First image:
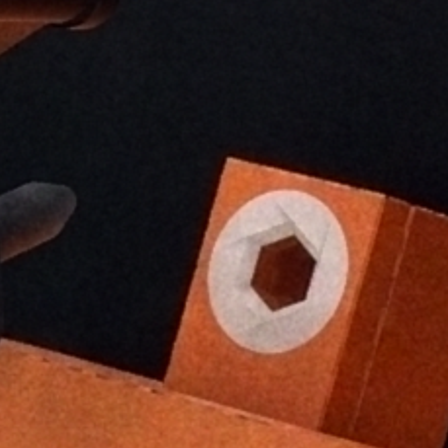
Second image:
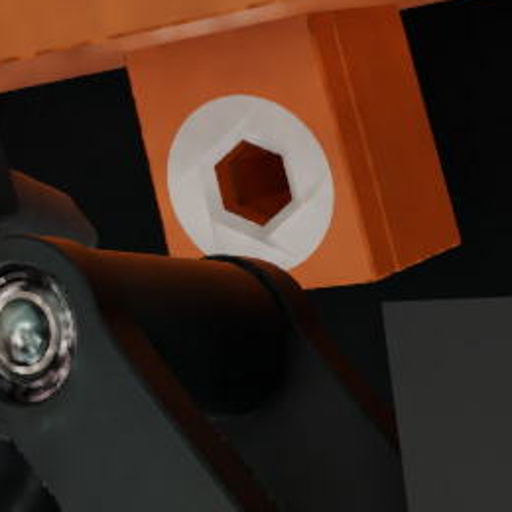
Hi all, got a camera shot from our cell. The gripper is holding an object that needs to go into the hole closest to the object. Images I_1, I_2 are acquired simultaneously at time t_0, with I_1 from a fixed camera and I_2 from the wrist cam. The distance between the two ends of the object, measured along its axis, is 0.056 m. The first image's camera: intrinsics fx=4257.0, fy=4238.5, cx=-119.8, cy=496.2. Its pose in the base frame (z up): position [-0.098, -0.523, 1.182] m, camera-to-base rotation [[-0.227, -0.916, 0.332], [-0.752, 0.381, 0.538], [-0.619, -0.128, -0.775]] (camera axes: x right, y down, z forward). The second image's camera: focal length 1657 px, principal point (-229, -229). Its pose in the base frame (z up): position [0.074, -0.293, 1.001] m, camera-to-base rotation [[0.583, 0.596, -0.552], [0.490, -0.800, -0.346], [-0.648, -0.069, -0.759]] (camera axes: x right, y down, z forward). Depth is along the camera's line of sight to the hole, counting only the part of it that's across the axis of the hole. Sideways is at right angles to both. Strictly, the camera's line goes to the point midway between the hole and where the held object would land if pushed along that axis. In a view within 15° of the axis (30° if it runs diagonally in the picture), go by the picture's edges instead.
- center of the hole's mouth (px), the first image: (277, 271)
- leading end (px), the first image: (66, 198)
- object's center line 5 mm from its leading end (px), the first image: (33, 213)
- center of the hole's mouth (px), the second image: (247, 184)
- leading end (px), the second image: (86, 243)
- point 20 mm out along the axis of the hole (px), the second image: (135, 216)
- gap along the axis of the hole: 30.6 mm
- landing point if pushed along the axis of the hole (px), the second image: (268, 190)
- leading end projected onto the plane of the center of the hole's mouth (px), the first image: (264, 259)
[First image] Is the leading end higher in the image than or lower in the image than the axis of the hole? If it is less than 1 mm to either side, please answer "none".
none
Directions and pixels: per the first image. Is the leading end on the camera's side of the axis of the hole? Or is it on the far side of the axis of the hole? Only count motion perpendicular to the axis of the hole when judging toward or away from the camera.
far side
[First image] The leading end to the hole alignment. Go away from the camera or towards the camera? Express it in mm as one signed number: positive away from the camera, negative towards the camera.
-1.8
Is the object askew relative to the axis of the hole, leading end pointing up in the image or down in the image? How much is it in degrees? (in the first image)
24° up
